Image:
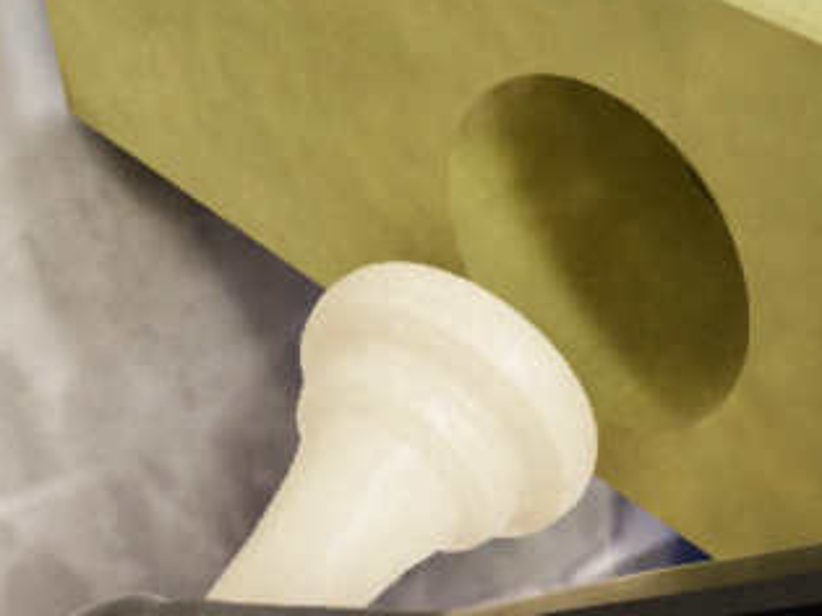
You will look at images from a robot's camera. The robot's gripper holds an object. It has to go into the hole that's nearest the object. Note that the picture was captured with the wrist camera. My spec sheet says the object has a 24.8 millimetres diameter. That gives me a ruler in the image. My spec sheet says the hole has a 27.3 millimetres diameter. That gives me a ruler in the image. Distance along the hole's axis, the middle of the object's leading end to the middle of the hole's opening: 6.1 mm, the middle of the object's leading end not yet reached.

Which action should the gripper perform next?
Swing the object's back end 14° up in the image and 3° farther from the camera, pivoting on its leading end. Move the object 2 mm up in the image and 13 mm closer to the camera. Then push it straight in.
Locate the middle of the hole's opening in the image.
(586, 261)
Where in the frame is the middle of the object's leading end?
(459, 385)
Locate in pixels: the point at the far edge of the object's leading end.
(391, 432)
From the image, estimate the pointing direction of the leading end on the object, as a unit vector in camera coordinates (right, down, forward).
[0.60, -0.69, 0.40]
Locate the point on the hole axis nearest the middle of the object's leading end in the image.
(525, 302)
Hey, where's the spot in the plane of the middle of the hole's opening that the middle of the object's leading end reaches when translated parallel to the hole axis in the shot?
(515, 347)
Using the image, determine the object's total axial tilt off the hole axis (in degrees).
14
